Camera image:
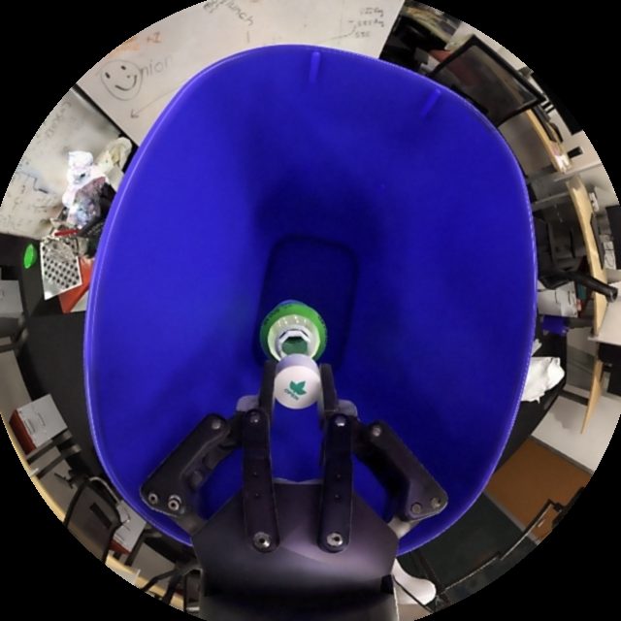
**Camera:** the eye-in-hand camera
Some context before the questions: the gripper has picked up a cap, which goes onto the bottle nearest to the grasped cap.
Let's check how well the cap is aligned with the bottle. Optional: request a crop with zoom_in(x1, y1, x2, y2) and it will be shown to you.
zoom_in(260, 310, 380, 430)
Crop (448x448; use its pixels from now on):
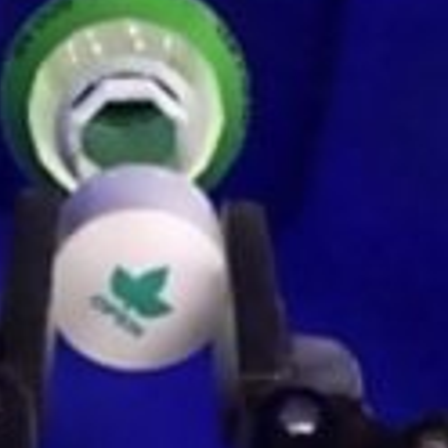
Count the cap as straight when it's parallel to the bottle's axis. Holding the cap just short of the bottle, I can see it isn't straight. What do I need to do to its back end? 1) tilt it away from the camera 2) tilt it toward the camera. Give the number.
2
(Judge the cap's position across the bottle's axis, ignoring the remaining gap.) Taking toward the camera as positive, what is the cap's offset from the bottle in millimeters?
-14 mm
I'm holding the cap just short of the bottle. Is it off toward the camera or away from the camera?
It's off away from the camera.
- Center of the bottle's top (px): [130, 150]
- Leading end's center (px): [136, 240]
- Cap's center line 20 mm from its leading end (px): [138, 292]
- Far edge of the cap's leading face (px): [145, 311]
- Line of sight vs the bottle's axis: 13°
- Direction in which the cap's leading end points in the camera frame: [-0.07, -0.15, 0.99]
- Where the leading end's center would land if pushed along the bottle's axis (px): [134, 217]
